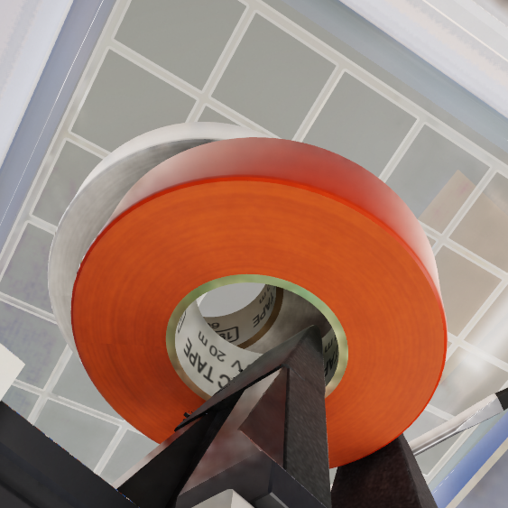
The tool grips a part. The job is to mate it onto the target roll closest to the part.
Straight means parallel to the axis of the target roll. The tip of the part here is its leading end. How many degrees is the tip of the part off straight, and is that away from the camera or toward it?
8°, toward the camera
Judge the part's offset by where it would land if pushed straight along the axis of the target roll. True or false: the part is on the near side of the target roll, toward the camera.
True
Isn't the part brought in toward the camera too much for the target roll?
Yes
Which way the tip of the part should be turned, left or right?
It should be turned to the left.
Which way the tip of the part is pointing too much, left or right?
It points too much to the right.
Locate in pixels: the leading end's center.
(267, 297)
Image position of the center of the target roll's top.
(209, 293)
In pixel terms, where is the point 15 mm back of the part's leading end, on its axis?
(259, 339)
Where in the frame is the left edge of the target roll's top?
(48, 305)
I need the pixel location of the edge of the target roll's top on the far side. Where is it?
(221, 418)
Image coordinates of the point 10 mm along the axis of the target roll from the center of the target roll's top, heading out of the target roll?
(209, 313)
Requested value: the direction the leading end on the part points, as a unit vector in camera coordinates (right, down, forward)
[0.07, -0.56, 0.82]
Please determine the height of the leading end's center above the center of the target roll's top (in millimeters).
11.3 mm
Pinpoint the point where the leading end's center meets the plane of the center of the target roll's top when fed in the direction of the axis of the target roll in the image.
(264, 276)
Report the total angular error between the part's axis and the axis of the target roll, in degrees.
14 deg
